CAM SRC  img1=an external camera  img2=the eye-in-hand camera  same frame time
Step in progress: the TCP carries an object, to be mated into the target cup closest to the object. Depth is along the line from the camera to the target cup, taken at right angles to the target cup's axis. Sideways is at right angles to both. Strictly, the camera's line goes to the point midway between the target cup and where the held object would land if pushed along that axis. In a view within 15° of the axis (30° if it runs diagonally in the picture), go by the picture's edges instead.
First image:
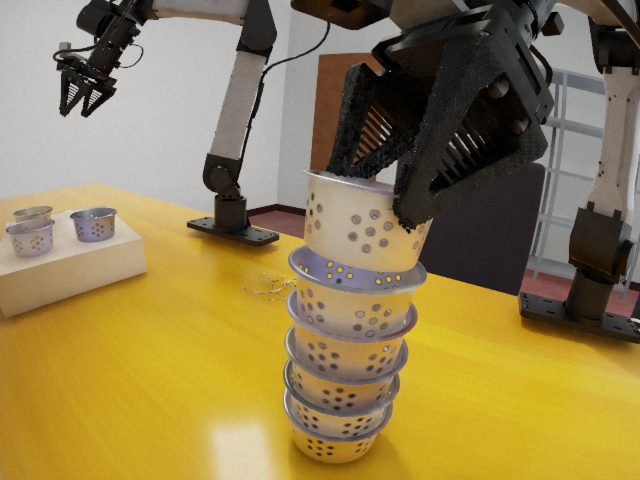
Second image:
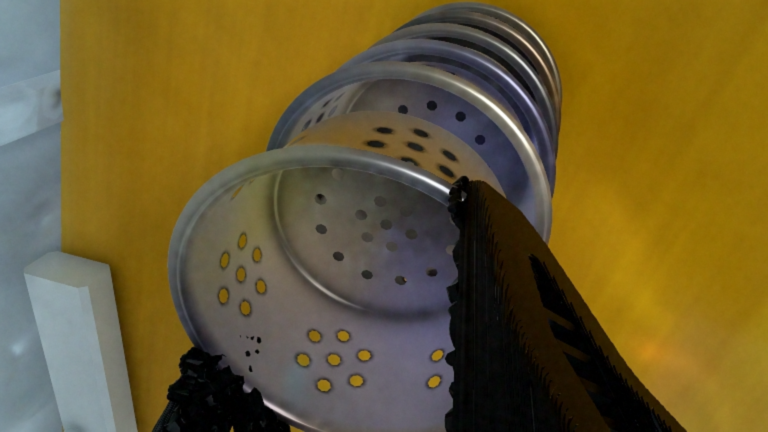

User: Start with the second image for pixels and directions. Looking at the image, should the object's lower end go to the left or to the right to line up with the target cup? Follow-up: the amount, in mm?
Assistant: Right, 1 mm
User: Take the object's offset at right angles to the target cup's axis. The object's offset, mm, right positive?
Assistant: -1 mm
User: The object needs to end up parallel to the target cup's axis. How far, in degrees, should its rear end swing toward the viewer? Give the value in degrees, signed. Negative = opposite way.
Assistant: 3
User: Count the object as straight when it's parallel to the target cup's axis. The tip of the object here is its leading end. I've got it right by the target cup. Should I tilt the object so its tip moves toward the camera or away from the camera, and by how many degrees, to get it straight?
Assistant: Tip away from the camera, 3°
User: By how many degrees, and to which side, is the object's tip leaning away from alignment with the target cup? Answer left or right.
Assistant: 6 degrees, left
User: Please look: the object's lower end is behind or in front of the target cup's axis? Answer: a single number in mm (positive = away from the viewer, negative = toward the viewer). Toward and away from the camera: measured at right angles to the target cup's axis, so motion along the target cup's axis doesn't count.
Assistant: 1
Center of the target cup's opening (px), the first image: [358, 261]
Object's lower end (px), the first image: [359, 252]
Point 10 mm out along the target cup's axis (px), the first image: [360, 243]
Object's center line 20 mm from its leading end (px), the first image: [367, 215]
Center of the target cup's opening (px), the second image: [396, 213]
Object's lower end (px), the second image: [386, 223]
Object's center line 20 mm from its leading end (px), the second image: [366, 274]
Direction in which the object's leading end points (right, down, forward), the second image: [0.22, -0.53, 0.82]
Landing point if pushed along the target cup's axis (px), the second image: [392, 213]
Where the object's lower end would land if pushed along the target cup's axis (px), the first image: [358, 262]
